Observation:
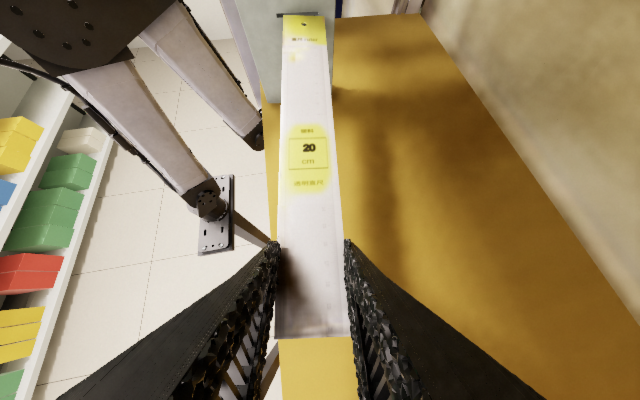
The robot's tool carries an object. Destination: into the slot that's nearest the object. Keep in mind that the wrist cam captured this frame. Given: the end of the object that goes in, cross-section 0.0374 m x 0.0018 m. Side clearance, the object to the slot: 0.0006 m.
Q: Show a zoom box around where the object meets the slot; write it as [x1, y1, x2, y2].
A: [220, 0, 380, 160]
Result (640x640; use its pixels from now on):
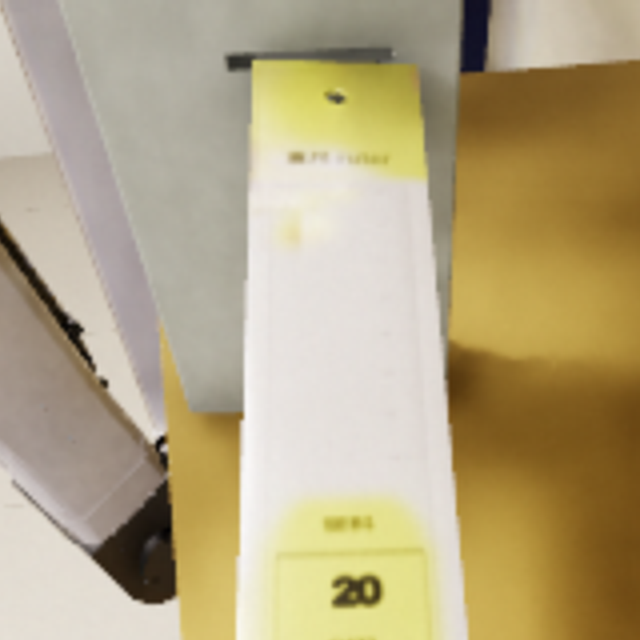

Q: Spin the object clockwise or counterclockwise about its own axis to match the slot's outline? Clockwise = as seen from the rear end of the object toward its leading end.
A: Counterclockwise

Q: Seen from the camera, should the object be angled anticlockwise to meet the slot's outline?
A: Yes

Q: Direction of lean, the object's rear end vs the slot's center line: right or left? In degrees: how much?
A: 0 degrees

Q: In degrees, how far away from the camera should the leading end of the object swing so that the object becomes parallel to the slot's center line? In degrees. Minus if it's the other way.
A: 4

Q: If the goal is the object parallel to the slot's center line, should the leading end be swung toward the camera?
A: No
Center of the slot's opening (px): (309, 57)
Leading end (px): (335, 65)
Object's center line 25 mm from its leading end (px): (337, 136)
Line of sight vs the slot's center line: 22 degrees
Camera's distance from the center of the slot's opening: 24.1 cm
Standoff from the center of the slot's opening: 2.7 mm
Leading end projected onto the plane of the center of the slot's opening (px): (335, 59)
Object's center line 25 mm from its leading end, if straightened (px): (337, 126)
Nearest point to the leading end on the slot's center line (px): (309, 64)
